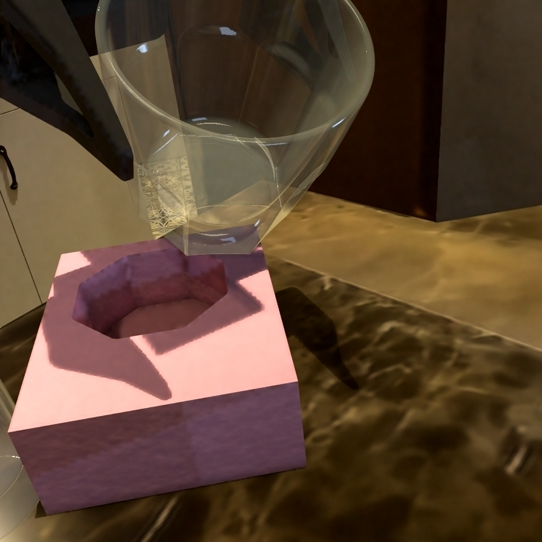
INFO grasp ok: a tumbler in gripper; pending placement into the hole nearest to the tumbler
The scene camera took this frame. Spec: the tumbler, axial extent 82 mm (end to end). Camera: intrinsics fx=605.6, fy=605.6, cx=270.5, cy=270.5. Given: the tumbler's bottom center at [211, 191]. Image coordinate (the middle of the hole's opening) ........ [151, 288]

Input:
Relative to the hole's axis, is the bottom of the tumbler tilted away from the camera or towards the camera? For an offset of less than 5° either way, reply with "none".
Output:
Away
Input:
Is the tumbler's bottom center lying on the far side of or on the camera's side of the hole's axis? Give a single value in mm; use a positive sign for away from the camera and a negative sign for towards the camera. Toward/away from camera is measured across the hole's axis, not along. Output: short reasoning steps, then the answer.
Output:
Bottom at [211, 191], hole at [151, 288]
Gap along the axis ≈ 50.7 mm
Pushed straight in, it lands at [229, 295]
Its miss has a component of 23.3 px towards the camera
Scale that way ≈ 1.19 px/mm
Offset = 23.3 / 1.19 = 19.6 mm
So: -19.6
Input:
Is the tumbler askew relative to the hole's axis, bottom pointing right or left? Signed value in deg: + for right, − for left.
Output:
-9
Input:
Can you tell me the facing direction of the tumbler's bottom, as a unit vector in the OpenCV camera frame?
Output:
[-0.19, 0.43, 0.88]
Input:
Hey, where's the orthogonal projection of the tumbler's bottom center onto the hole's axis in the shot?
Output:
[126, 188]
